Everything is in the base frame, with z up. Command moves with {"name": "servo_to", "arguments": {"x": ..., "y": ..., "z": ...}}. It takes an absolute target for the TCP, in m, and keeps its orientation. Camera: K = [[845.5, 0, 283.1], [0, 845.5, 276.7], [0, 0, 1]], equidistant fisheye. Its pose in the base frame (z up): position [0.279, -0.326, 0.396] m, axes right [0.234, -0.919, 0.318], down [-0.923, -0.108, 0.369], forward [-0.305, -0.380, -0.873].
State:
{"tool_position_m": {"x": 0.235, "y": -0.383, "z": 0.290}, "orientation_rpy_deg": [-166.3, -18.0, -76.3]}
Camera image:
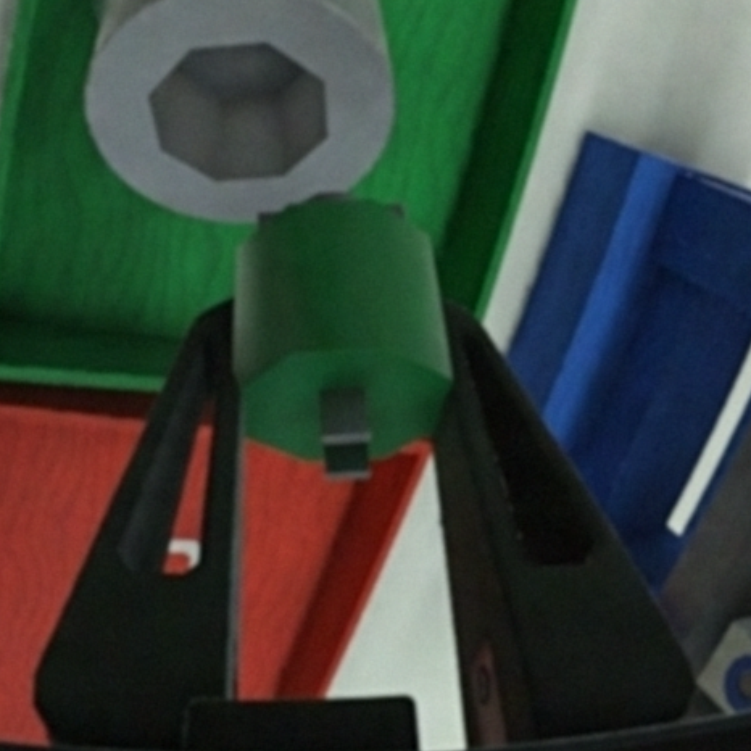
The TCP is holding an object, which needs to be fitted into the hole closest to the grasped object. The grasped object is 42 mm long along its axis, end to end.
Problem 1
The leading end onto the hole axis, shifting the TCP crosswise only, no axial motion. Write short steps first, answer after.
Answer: Now at {"x": 0.235, "y": -0.383, "z": 0.290}
Move by {"x": -0.001, "y": 0.015, "z": -0.003}
x: 0.235 - 0.001 = 0.234
y: -0.383 + 0.015 = -0.368
z: 0.290 - 0.003 = 0.287
Final answer: {"name": "servo_to", "arguments": {"x": 0.234, "y": -0.368, "z": 0.287}}

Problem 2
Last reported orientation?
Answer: [-166.3, -18.0, -76.3]

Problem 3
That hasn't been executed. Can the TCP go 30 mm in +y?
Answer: {"name": "servo_to", "arguments": {"x": 0.235, "y": -0.353, "z": 0.290}}
